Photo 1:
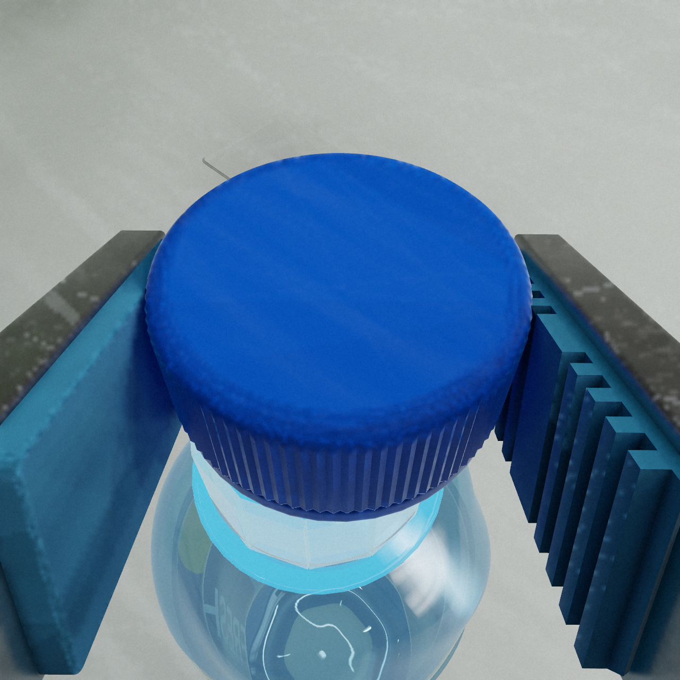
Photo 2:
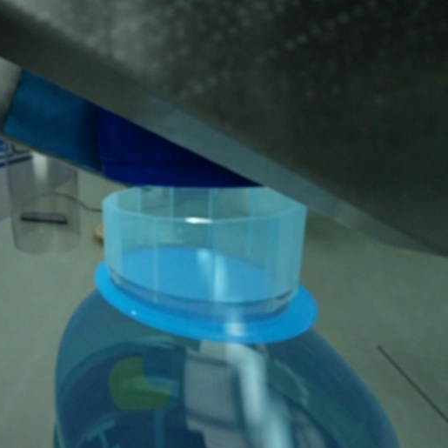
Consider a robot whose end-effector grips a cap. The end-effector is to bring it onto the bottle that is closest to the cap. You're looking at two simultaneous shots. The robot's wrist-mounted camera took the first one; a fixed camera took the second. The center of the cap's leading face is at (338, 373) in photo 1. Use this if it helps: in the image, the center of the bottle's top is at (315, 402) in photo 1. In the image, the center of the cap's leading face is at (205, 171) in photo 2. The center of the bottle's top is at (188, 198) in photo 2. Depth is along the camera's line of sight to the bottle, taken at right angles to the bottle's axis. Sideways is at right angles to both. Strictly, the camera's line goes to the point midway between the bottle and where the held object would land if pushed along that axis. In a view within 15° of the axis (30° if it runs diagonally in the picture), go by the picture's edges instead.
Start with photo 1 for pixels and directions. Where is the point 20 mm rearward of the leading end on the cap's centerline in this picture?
(338, 268)

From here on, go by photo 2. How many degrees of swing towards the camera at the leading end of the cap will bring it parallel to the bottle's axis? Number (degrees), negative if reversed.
-1.1

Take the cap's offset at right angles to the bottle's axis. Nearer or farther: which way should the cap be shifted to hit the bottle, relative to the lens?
Farther

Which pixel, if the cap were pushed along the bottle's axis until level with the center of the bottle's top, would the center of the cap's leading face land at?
(204, 199)

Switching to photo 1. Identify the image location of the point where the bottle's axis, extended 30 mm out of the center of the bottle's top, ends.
(308, 251)

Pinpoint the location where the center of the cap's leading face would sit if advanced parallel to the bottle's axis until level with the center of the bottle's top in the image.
(338, 396)

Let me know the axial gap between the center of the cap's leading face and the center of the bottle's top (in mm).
6.0 mm

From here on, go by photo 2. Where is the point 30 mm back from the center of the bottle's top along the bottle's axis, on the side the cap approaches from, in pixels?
(191, 52)

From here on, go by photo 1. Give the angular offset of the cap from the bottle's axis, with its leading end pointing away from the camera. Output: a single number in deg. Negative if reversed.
-1.3
